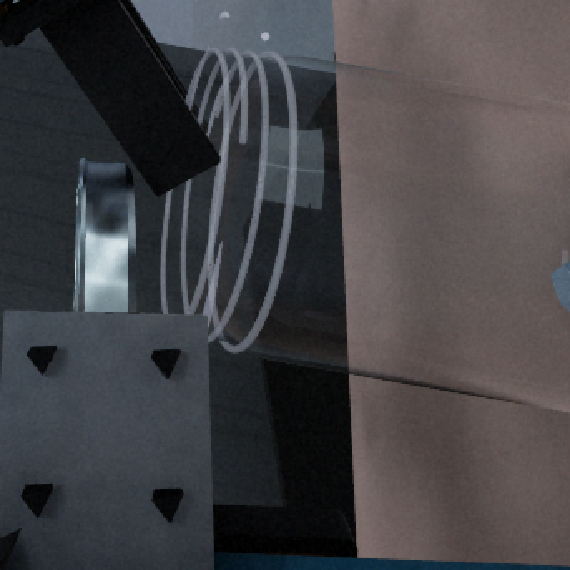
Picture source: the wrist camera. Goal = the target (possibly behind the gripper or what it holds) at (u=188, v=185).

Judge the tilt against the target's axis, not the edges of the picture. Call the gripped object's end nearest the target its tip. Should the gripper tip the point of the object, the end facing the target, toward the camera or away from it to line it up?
Away from it
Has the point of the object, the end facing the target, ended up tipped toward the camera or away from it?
Toward the camera
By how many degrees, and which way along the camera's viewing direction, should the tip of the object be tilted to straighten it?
4° away from the camera
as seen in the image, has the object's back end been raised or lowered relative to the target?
it's been lowered.
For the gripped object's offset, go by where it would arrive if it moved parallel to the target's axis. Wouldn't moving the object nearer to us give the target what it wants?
Yes
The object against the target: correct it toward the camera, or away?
toward the camera
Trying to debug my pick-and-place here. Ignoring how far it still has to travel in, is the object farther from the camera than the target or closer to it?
Farther
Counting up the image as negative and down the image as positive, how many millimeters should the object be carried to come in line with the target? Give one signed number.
-35 mm
